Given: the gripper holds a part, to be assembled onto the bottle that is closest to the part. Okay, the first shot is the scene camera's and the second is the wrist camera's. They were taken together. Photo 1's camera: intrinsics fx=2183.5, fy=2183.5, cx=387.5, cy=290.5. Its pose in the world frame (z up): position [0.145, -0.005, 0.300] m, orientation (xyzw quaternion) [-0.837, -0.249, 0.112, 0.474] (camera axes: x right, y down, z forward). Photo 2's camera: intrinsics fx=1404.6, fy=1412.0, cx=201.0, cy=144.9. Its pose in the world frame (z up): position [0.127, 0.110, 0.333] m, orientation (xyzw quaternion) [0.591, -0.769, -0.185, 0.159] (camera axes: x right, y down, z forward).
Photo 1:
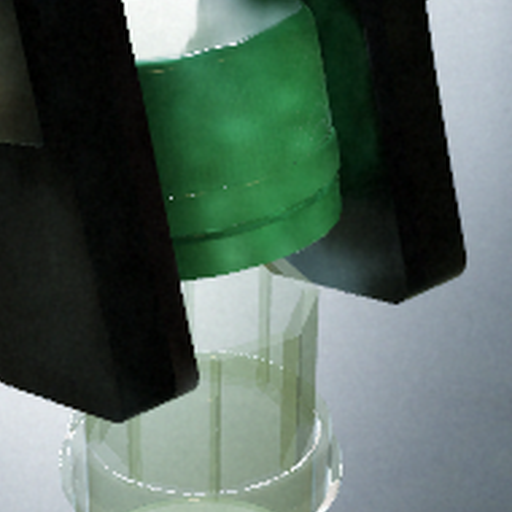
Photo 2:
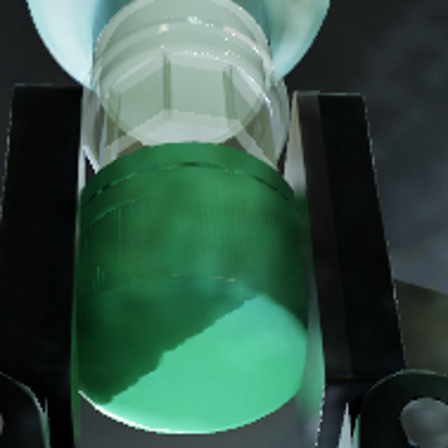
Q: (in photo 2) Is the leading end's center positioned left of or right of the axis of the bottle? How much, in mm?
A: left, 0.2 mm
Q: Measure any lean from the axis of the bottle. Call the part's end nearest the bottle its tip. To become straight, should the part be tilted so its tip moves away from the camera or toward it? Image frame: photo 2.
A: It should be tilted so its tip moves away from the camera.
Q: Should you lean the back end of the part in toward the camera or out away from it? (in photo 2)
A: toward
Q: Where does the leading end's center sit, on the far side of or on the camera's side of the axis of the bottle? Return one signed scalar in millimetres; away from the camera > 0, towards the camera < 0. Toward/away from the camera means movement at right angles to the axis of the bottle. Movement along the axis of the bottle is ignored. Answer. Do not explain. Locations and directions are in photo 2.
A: 0.6
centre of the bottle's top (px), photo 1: [201, 296]
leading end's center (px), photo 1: [198, 230]
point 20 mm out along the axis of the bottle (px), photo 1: [202, 92]
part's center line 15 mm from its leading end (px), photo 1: [169, 63]
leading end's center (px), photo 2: [185, 226]
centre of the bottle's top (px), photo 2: [186, 191]
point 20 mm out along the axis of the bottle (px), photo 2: [189, 293]
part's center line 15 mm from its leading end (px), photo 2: [189, 335]
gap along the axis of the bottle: 6.4 mm
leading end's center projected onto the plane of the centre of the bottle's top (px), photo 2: [185, 196]
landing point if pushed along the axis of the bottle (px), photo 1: [198, 293]
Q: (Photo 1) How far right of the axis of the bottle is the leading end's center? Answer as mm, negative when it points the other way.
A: -0.3
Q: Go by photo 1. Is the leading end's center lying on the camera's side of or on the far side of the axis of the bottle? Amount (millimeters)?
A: far side, 0.6 mm
